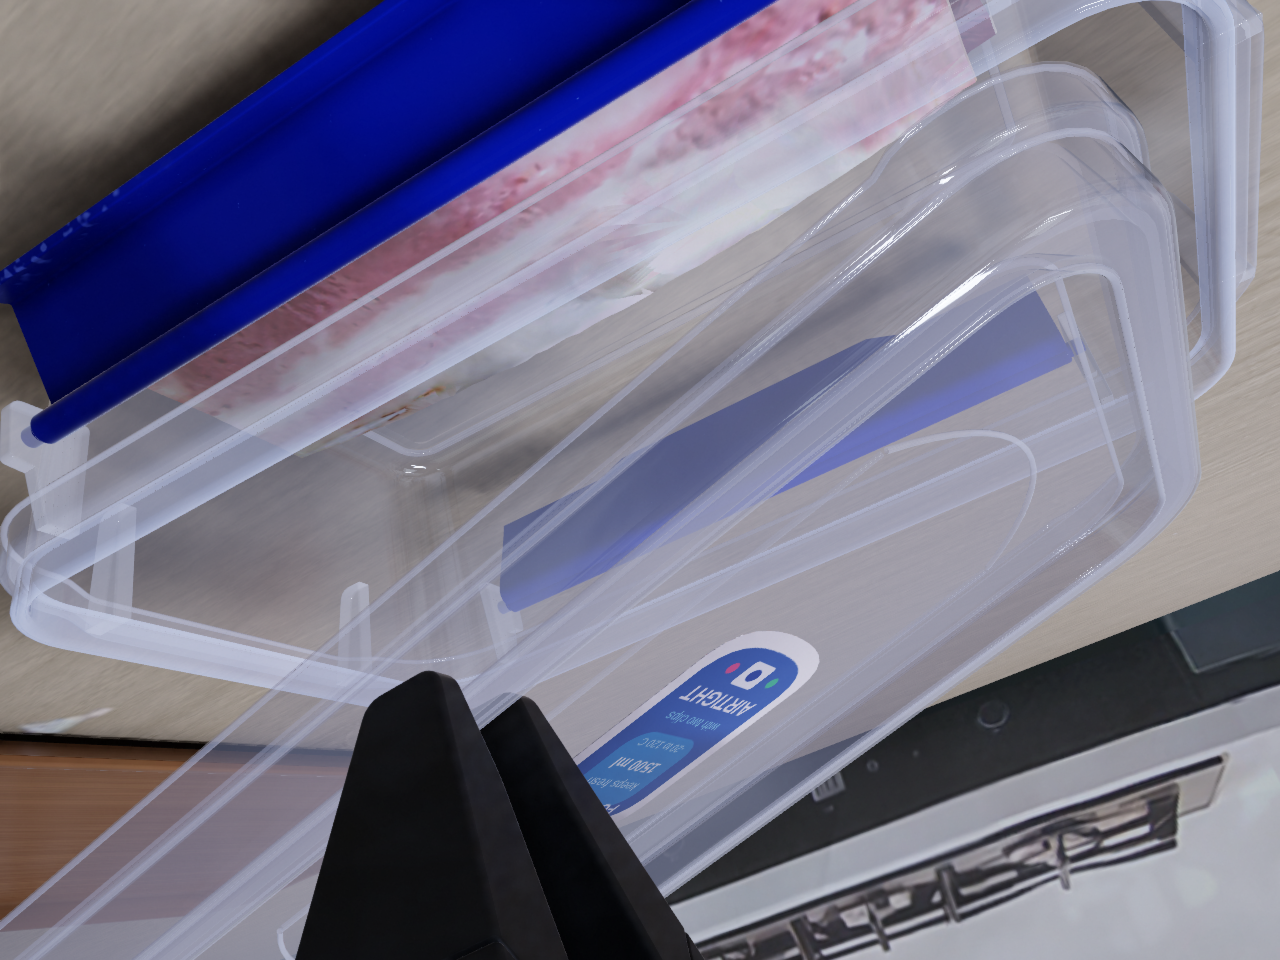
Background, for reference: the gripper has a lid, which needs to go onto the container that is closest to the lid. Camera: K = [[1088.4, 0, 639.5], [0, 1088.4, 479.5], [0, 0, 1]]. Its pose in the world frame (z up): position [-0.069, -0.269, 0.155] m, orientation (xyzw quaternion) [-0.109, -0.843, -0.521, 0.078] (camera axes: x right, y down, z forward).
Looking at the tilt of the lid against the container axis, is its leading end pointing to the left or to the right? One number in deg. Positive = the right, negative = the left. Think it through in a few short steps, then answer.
Leading end at [637, 682]
10 mm back along its center line: [664, 730]
If it were straight, that would be at [651, 737]
The difference has a component of 14.7 px to the right
At about 5.86 px/mm, that's 14.7 / 5.86 = 2.5 mm
Its tail end leans asin(2.5 / 10) = 14° that way, so its leading end points to the left
Final answer: -14
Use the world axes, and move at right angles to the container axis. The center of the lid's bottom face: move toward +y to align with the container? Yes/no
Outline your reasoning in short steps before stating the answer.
Move to the right ≈ 14.3 mm, along [-1.00, 0.00, 0.00]
Move further from the camera ≈ -5.7 mm, along [0.00, 1.00, 0.00]
y: 14.3 × 0.0 + -5.7 × 1.0 = -5.7 mm
Final answer: No
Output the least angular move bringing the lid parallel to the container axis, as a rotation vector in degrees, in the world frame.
[-6, 15, 0]
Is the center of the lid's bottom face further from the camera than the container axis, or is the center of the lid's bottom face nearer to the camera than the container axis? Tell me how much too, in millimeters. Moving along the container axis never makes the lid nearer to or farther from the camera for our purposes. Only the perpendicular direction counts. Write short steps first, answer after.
Leading end at [637, 682], container at [668, 496]
Gap along the axis ≈ 30.4 mm
Pushed straight on, it lands at [598, 529]
Its miss has a component of 12.8 px further from the camera
Scale that way ≈ 2.26 px/mm
Offset = 12.8 / 2.26 = 5.7 mm
Final answer: Further, 5.7 mm
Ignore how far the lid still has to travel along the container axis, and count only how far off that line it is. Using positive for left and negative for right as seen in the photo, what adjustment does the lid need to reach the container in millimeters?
-14.3 mm
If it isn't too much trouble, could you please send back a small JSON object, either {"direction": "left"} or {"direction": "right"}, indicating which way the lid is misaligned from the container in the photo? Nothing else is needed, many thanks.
{"direction": "left"}
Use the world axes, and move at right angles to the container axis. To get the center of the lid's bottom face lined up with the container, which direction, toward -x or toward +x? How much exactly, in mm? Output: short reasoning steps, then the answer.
Move to the right ≈ 14.3 mm, along [-1.00, 0.00, 0.00]
Move further from the camera ≈ -5.7 mm, along [0.00, 1.00, 0.00]
x: 14.3 × -1.0 + -5.7 × 0.0 = -14.3 mm
Final answer: -x, 14.3 mm
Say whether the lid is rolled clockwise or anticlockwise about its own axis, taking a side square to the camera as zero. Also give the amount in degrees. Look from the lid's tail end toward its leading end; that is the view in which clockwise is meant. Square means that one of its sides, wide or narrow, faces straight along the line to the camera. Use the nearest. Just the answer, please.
Anticlockwise, 19°
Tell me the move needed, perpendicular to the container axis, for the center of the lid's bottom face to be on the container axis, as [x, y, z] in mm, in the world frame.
[-14.2, -5.7, 0.0]
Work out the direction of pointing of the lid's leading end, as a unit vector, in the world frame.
[0.25, 0.10, -0.96]
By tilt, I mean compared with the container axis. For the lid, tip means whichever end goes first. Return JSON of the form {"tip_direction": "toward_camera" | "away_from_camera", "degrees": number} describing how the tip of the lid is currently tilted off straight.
{"tip_direction": "away_from_camera", "degrees": 6}
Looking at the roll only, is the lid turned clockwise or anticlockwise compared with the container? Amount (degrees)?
0°
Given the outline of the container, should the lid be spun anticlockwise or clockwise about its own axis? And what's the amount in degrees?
0°
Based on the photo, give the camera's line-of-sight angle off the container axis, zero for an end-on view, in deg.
65°
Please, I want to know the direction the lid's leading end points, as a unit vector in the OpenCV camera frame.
[-0.47, -0.72, 0.51]
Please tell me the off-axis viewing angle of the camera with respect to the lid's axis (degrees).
68°
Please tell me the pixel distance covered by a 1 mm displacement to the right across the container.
5.5
